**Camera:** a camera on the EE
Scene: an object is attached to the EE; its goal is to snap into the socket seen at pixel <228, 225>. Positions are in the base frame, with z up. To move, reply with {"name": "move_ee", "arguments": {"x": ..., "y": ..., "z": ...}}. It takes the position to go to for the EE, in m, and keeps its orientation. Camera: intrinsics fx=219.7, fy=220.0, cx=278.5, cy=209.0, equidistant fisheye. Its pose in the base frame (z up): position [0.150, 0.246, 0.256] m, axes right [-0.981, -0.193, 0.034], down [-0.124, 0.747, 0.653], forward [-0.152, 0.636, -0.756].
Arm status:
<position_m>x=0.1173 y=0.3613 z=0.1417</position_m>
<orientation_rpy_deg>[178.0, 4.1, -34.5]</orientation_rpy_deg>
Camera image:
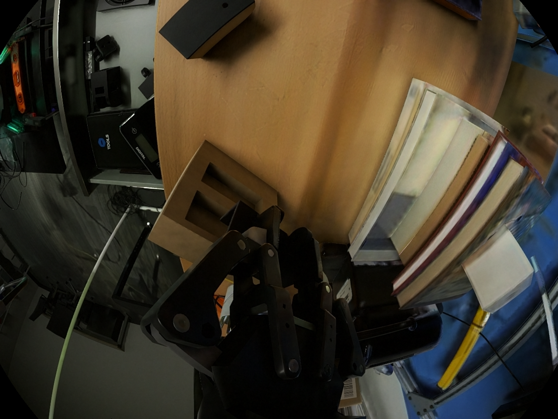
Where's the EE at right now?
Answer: x=0.1173 y=0.3613 z=0.1417
